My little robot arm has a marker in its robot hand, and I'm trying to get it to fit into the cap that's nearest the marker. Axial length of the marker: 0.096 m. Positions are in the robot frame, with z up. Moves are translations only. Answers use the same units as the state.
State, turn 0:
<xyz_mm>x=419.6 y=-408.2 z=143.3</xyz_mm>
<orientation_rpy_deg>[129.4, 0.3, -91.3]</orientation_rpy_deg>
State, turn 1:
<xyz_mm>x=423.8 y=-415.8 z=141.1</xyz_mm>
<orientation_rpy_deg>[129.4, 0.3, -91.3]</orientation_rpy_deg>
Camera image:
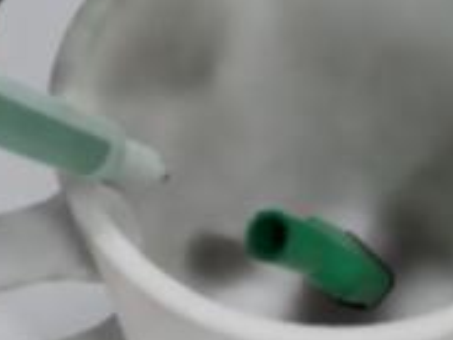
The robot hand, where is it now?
x=423.8 y=-415.8 z=141.1
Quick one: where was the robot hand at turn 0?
x=419.6 y=-408.2 z=143.3
